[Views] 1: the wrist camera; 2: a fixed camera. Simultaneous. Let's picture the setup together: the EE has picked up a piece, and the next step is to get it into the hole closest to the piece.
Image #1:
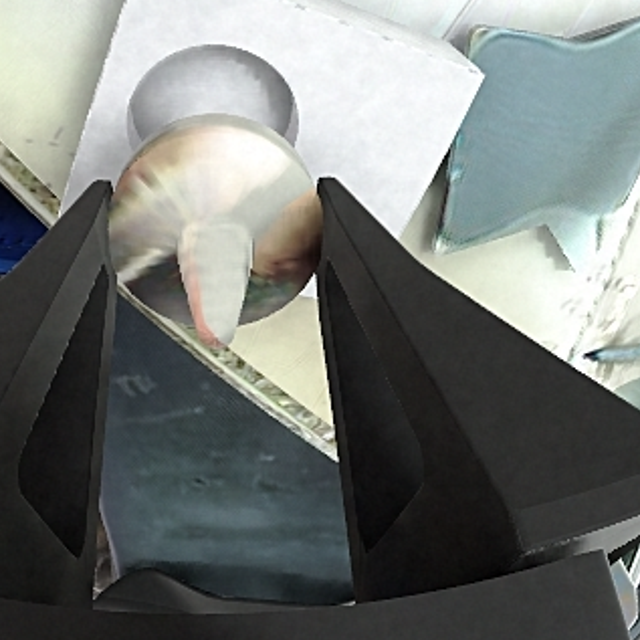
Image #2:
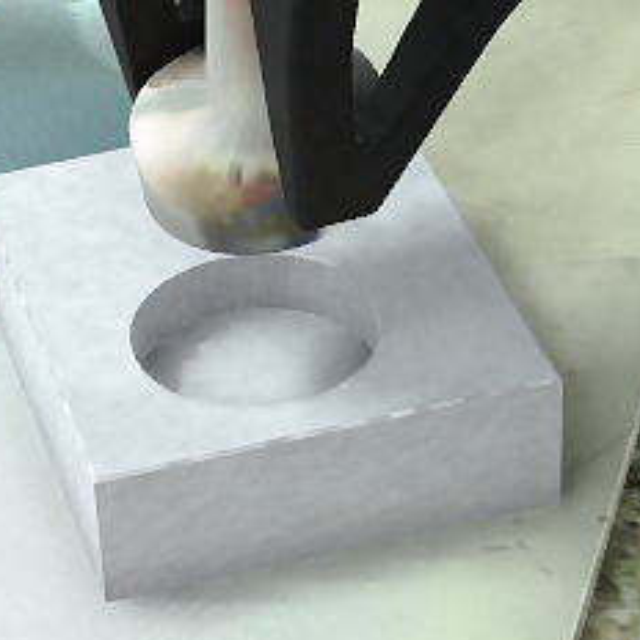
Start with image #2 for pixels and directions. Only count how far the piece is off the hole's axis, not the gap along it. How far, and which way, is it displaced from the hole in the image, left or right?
3 mm right

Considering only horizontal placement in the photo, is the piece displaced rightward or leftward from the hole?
It's displaced rightward.

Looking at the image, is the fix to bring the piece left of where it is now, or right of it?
The fix is to bring it left.

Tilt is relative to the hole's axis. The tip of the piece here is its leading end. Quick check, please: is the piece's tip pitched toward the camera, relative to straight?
No

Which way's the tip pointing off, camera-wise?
Away from the camera.

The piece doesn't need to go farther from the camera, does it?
No, it doesn't.

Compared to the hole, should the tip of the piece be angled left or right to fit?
Left.

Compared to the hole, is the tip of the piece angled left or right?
Right.

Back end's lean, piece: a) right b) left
b
